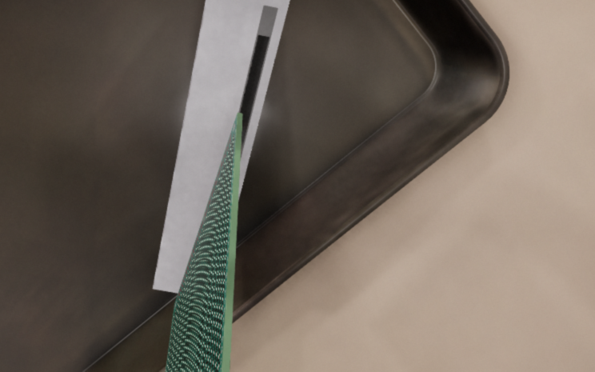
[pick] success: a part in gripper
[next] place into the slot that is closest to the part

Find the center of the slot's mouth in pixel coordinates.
x=237, y=143
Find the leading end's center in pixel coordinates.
x=205, y=216
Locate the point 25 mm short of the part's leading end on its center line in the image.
x=199, y=274
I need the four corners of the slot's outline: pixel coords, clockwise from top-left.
x=258, y=34, x=269, y=37, x=221, y=233, x=211, y=231
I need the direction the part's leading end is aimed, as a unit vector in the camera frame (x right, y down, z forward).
[0.04, -0.54, 0.84]
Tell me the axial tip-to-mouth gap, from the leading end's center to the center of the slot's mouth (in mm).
22 mm
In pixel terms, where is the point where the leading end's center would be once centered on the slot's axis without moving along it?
x=233, y=188
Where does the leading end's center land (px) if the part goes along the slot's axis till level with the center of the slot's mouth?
x=211, y=171
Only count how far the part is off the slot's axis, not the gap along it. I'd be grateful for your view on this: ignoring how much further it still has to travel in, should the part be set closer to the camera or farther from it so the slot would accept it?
closer
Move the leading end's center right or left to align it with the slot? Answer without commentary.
right
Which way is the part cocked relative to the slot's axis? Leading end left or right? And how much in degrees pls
left, 1 deg
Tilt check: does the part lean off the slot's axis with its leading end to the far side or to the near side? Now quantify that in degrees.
far side, 4 deg
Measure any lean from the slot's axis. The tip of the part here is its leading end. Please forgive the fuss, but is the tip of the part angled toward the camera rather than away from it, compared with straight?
No
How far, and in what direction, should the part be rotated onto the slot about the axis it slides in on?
5 degrees counterclockwise
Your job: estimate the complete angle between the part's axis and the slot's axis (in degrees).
4 deg
